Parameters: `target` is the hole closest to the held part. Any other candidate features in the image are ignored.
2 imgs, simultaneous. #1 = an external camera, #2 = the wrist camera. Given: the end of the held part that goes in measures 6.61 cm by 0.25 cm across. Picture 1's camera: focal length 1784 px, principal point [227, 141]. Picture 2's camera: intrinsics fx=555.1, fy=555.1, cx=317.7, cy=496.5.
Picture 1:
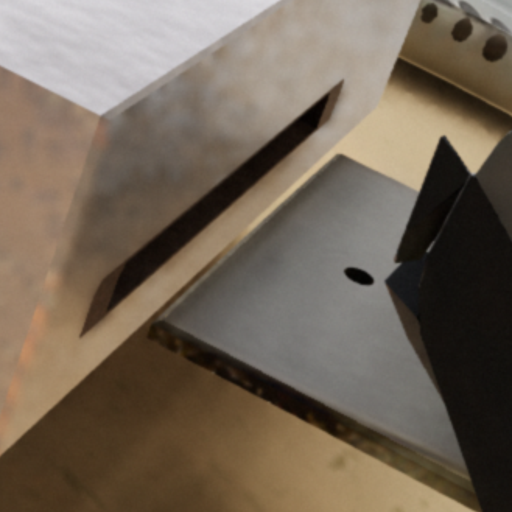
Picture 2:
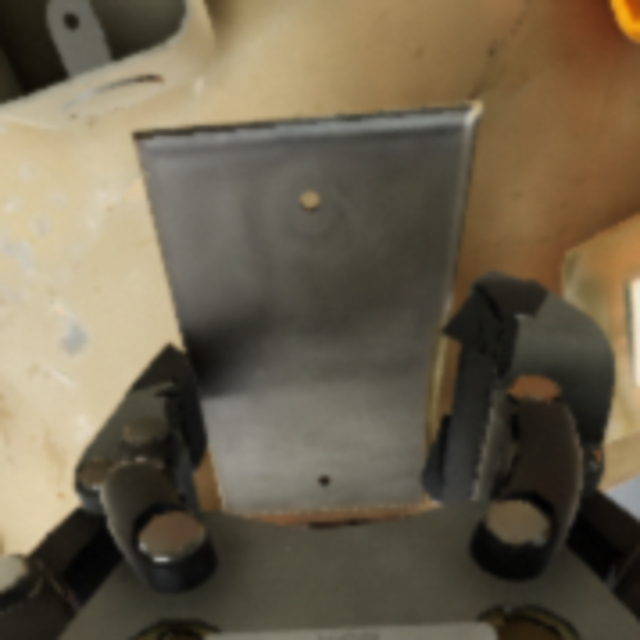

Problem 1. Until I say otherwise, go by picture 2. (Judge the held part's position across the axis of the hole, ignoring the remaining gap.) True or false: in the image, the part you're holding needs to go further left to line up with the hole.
False
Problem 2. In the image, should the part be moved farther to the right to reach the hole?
Yes
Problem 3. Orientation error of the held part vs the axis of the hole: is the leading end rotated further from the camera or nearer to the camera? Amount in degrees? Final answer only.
0°
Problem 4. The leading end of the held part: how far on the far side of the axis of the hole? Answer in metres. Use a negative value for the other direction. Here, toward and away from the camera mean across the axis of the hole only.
0.0054
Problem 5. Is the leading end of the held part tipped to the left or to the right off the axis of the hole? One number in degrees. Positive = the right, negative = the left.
0
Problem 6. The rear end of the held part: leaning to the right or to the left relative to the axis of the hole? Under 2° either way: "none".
none
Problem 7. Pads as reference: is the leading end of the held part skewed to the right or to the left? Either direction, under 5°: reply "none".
none
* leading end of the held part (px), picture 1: [253, 231]
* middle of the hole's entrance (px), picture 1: [233, 187]
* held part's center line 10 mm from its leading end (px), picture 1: [323, 266]
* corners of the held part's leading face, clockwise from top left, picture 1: [151, 317], [338, 149], [332, 164], [144, 335]
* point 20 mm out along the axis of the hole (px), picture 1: [377, 259]
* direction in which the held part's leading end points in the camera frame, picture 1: [-0.87, -0.44, 0.23]
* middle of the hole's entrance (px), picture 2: [333, 529]
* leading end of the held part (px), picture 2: [324, 509]
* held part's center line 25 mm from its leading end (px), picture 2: [322, 453]
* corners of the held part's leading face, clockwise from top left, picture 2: [226, 512], [422, 501], [423, 506], [225, 518]
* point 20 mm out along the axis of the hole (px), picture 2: [332, 486]
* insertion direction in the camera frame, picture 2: [0.04, 0.69, 0.73]
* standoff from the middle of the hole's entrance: 0.0038 m
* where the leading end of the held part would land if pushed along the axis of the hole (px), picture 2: [325, 517]
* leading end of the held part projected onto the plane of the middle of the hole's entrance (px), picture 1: [227, 217]
